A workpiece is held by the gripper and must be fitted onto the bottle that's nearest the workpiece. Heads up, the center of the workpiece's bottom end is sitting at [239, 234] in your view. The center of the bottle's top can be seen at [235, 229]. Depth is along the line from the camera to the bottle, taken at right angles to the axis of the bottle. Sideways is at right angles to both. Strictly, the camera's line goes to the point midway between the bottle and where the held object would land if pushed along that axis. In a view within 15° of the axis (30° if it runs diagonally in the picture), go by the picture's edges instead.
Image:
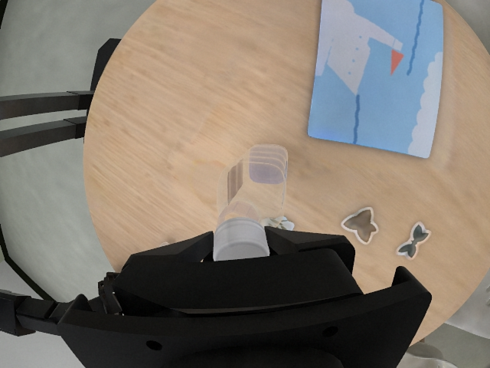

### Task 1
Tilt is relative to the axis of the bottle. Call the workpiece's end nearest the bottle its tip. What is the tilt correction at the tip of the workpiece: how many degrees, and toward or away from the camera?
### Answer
8.1° away from the camera
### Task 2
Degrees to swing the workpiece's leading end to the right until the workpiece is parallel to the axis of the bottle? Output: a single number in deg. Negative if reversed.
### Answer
20.6
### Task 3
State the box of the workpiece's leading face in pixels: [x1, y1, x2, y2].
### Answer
[214, 215, 264, 250]
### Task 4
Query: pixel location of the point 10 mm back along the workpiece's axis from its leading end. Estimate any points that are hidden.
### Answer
[240, 245]
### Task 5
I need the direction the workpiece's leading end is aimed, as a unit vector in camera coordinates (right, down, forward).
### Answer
[-0.08, -0.54, 0.84]
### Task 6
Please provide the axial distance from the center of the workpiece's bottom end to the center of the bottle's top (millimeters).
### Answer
6.0
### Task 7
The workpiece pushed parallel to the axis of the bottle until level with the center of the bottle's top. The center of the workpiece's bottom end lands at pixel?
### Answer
[241, 229]
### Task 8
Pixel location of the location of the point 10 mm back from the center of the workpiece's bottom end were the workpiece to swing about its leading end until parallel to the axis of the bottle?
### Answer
[235, 242]
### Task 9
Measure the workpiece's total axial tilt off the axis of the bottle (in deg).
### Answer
22.1
